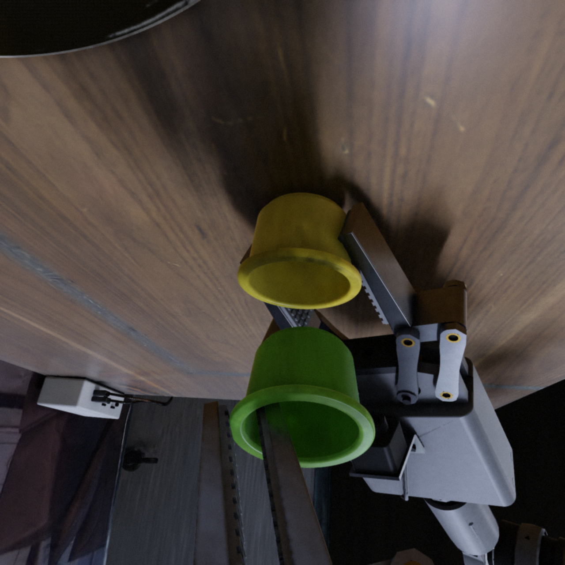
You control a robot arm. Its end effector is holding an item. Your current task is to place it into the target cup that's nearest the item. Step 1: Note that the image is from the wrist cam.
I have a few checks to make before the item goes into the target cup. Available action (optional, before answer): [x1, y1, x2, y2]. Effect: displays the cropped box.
[120, 230, 420, 530]
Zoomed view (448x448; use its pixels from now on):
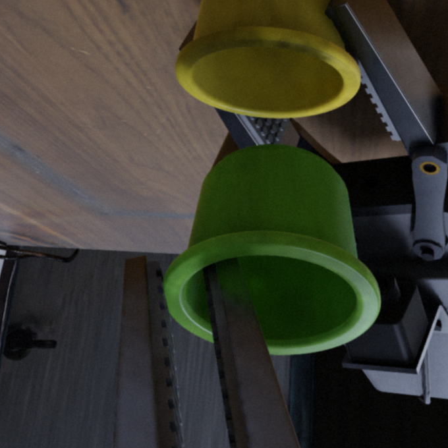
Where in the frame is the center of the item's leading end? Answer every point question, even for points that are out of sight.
[274, 188]
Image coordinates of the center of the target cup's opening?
[266, 83]
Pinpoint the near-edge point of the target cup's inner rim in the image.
[267, 47]
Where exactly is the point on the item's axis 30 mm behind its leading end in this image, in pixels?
[270, 289]
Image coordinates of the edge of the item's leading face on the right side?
[341, 192]
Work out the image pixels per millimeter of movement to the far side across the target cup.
1.4
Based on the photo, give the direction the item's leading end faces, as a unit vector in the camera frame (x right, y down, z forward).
[0.07, -0.65, 0.75]
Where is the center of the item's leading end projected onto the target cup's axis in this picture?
[260, 187]
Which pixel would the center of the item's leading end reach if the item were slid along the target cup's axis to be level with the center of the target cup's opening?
[279, 84]
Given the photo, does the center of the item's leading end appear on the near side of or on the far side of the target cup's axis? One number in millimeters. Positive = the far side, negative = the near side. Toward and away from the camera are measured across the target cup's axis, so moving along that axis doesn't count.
0
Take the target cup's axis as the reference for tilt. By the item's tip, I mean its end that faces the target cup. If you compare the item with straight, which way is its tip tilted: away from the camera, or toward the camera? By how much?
Away from the camera, 24 degrees
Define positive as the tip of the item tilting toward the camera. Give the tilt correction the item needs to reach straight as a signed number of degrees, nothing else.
24
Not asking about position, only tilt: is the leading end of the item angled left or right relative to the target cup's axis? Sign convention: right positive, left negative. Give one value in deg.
0
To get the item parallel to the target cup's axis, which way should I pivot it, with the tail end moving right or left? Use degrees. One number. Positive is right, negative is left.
0
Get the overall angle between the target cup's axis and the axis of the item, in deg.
24 deg
